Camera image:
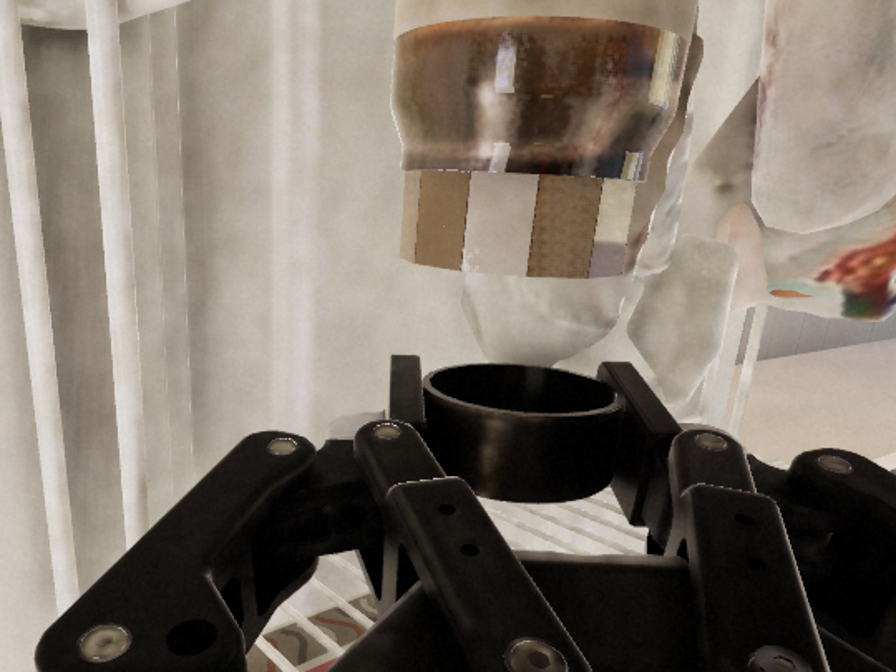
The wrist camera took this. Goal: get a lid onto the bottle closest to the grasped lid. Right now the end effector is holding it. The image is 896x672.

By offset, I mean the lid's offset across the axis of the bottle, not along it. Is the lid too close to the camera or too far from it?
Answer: Too far

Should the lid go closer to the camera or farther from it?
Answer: Closer

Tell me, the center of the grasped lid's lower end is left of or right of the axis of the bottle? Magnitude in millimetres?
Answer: Right, 5 mm

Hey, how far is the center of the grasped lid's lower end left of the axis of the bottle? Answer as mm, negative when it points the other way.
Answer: -5

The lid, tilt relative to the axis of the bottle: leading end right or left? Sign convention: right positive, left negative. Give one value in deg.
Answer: -1
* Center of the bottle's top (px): (508, 264)
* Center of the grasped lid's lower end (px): (520, 385)
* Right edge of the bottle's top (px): (623, 272)
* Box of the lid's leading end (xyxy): [421, 362, 626, 416]
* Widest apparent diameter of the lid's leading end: 205 px
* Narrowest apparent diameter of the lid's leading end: 52 px
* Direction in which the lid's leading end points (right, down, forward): [0.03, -0.94, -0.33]

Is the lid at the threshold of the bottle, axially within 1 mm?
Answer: No
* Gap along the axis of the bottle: 28 mm
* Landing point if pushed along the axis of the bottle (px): (537, 257)
